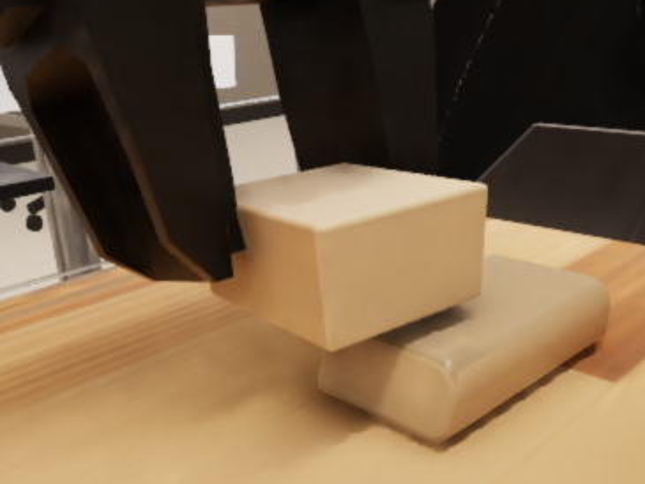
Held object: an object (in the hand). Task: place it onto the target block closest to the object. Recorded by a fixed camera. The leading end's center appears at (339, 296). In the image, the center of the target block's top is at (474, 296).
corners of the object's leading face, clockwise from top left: (209, 294), (345, 255), (482, 297), (331, 354)
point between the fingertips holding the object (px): (286, 247)
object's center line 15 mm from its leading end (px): (337, 195)
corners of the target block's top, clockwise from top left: (330, 318), (489, 250), (607, 276), (452, 363)
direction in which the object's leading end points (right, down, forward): [0.07, 0.92, 0.40]
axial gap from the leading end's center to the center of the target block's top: 2.1 mm
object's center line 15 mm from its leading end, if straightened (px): (338, 196)
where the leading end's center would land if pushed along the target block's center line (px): (339, 309)
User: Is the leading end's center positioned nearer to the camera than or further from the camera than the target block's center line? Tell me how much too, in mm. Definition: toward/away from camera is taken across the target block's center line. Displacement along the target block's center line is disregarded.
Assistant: nearer, 6.1 mm
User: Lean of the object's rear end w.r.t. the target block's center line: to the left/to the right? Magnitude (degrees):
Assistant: left, 1 deg
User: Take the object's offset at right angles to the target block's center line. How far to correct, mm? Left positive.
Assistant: -19.6 mm
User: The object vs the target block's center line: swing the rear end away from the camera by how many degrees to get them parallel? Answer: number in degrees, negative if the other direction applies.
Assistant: -1
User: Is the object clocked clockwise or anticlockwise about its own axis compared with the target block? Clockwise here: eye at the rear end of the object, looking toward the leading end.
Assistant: clockwise
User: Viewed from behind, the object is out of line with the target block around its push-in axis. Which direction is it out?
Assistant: Clockwise
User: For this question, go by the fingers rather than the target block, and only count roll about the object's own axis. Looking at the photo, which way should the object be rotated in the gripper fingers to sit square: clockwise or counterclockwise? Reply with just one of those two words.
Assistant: counterclockwise
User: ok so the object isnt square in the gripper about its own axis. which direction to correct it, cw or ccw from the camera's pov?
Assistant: ccw
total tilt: 1 deg
